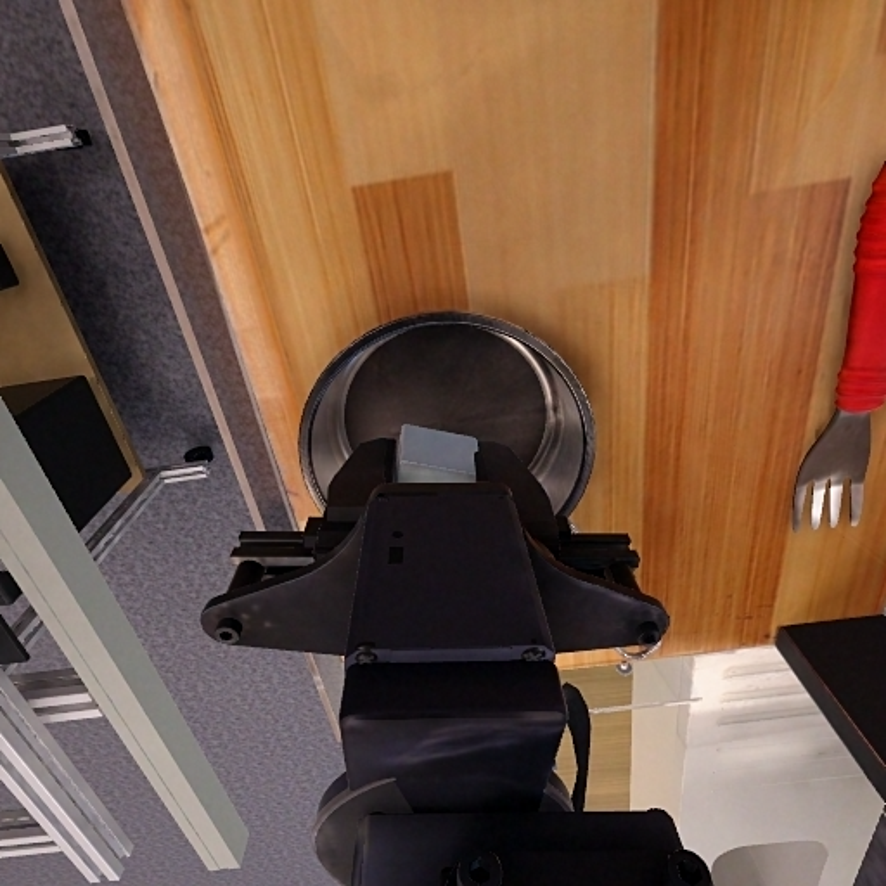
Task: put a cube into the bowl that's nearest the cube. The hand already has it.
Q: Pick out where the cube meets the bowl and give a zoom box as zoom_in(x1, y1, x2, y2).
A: zoom_in(220, 130, 760, 670)
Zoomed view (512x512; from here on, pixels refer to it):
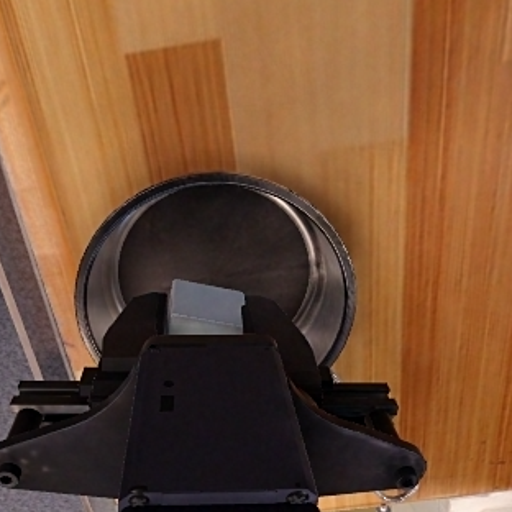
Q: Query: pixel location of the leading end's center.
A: (201, 315)
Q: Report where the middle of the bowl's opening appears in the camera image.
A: (215, 312)
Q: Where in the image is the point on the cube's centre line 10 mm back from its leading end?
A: (201, 332)
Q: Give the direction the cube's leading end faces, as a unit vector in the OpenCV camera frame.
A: [-0.03, -0.48, 0.88]
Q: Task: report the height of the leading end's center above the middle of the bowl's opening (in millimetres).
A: 1.2 mm
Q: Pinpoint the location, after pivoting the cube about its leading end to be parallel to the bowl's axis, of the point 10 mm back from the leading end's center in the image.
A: (201, 331)
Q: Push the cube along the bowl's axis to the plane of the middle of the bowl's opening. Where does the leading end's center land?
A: (201, 314)
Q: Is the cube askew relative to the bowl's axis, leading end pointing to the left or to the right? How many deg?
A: 0°
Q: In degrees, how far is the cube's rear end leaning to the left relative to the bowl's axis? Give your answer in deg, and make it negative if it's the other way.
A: 0
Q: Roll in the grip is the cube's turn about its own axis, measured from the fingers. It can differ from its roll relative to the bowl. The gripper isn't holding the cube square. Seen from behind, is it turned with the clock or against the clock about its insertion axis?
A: It's turned with the clock.
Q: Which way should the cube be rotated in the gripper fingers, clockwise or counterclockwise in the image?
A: Counterclockwise
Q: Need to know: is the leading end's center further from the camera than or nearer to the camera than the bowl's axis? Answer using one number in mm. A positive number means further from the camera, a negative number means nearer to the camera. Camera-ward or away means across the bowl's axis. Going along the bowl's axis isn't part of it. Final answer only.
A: 0.5
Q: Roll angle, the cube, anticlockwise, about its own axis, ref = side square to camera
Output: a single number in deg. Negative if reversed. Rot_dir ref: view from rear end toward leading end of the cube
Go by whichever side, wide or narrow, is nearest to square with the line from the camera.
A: -13
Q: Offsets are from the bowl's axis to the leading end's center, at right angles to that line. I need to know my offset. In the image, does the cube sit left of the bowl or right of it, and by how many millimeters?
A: Left of it, 4.8 mm
